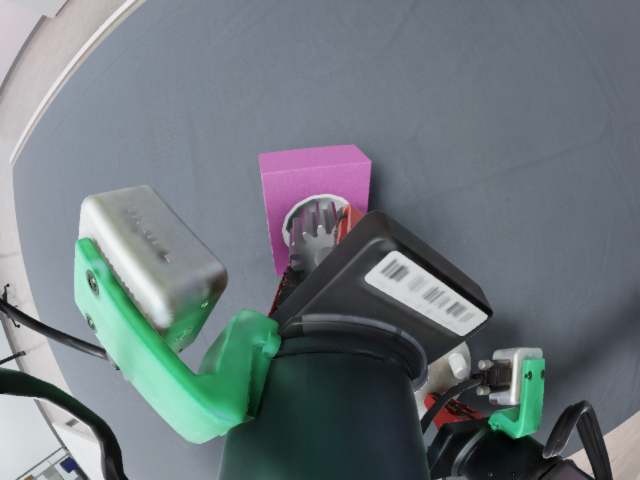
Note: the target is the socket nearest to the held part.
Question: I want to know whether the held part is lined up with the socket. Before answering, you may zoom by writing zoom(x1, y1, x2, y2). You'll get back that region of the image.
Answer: zoom(230, 160, 380, 310)
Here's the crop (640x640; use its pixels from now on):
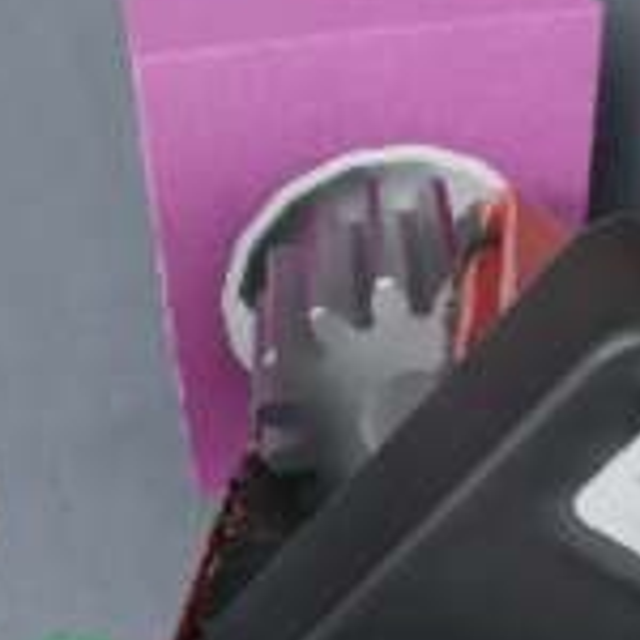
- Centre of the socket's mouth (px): (385, 290)
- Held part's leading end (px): (404, 306)
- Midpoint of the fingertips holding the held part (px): (419, 338)
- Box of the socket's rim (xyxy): [237, 160, 525, 403]
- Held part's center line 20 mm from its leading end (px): (417, 393)
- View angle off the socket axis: 38°
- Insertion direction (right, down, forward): [-0.23, -0.60, 0.76]
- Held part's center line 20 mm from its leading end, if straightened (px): (443, 395)
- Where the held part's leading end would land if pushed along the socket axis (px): (384, 257)
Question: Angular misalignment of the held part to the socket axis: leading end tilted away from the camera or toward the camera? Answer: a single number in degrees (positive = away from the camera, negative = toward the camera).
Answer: 5
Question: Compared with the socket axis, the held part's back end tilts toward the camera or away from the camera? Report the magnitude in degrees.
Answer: Toward, 5°
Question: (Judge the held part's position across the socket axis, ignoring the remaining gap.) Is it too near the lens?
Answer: Yes
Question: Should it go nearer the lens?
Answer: No
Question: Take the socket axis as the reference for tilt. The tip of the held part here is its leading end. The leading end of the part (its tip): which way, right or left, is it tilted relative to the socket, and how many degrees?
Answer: Right, 9°
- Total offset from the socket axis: 6 mm
